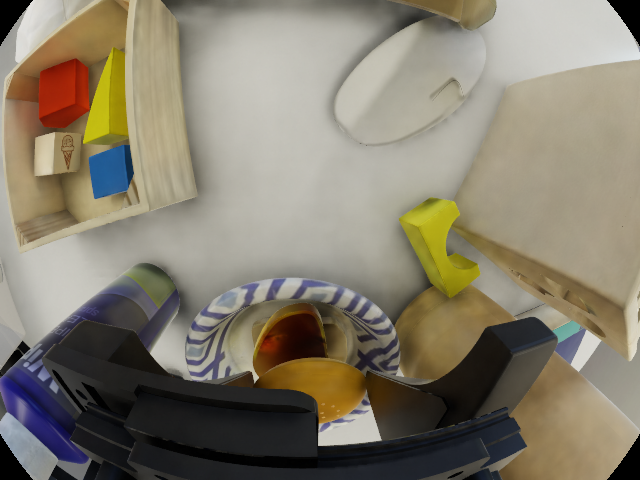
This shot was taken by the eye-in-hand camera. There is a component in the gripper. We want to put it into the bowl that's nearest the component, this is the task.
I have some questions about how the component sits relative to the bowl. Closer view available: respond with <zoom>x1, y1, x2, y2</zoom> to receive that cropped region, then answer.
<zoom>130, 120, 490, 480</zoom>
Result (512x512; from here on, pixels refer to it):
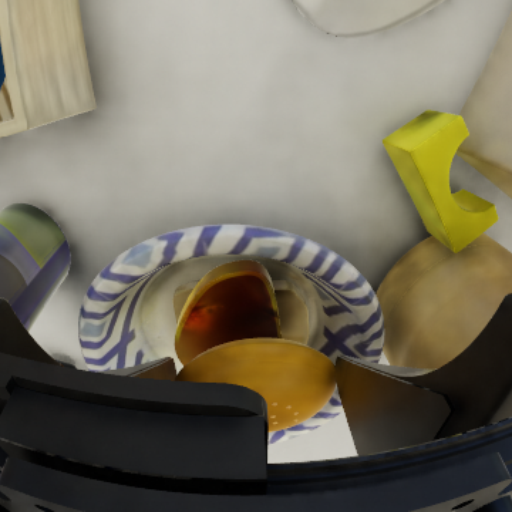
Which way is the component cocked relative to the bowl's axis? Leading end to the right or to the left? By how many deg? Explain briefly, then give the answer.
Leading end at x=253, y=380
10 mm back along its center line: x=255, y=398
If it were straight, that would be at x=255, y=396
The difference has a component of 0.5 px to the right
At about 2.29 px/mm, that's 0.5 / 2.29 = 0.2 mm
Its back end leans asin(0.2 / 10) = 1° that way, so its leading end points to the left
So: 1° left
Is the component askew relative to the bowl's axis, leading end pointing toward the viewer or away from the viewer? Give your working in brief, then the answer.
Leading end at x=253, y=380
10 mm back along its center line: x=255, y=398
If it were straight, that would be at x=255, y=396
The difference has a component of 2.3 px away from the viewer
At about 1.35 px/mm, that's 2.3 / 1.35 = 1.7 mm
Its back end leans asin(1.7 / 10) = 10° that way, so its leading end points toward the viewer
So: Toward
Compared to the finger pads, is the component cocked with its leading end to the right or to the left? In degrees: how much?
Can't tell exactly from this view: somewhere between 19° left and 11° right. A closer look or another angle would help.
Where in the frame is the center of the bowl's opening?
x=231, y=370
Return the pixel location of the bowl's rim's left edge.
x=99, y=365
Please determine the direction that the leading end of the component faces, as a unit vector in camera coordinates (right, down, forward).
[-0.11, -0.43, 0.90]
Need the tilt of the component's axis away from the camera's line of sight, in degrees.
58
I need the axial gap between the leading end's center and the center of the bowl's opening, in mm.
7.8
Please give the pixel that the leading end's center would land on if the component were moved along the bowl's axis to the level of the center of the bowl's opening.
x=252, y=368
